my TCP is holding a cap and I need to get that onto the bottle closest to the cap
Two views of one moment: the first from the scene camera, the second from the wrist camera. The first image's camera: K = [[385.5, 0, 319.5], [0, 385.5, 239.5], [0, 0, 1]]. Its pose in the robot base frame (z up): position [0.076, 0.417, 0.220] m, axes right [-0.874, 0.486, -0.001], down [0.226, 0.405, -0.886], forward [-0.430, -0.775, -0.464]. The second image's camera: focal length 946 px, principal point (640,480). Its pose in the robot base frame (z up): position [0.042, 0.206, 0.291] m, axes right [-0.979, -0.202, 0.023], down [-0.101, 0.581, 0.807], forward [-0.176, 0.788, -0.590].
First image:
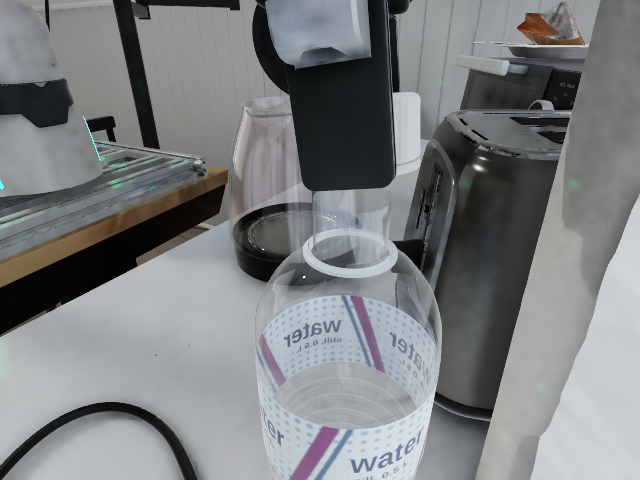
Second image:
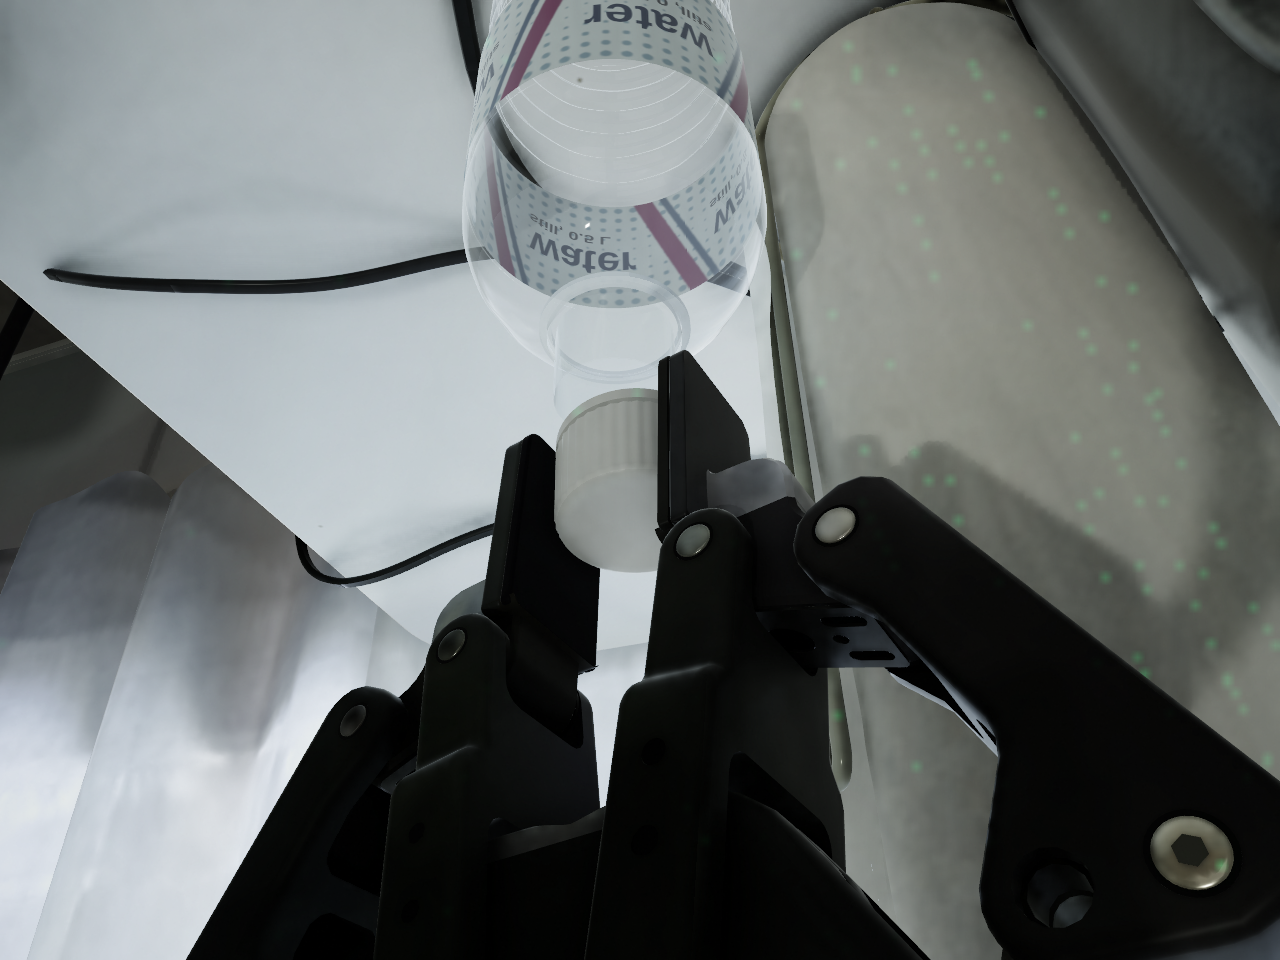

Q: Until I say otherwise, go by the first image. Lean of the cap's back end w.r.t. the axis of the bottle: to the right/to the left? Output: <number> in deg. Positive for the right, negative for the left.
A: -5.0
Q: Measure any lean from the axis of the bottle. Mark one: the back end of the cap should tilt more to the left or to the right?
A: right
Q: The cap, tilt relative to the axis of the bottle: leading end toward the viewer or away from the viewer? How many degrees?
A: toward, 5.2°
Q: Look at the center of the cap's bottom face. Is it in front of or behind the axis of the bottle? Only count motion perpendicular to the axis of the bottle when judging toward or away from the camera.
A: behind
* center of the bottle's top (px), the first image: (351,197)
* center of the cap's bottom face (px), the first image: (368,166)
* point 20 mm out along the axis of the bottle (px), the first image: (354,124)
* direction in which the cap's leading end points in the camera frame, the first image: [0.08, 0.92, 0.37]
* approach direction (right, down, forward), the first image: [0.00, 0.89, 0.46]
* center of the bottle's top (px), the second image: (614,401)
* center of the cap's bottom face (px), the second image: (634,447)
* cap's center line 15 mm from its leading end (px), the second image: (636,511)
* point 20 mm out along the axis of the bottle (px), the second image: (615,492)
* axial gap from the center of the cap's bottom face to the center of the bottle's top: 8.7 mm
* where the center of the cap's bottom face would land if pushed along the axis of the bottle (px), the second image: (633,409)
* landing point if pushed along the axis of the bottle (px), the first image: (366,196)
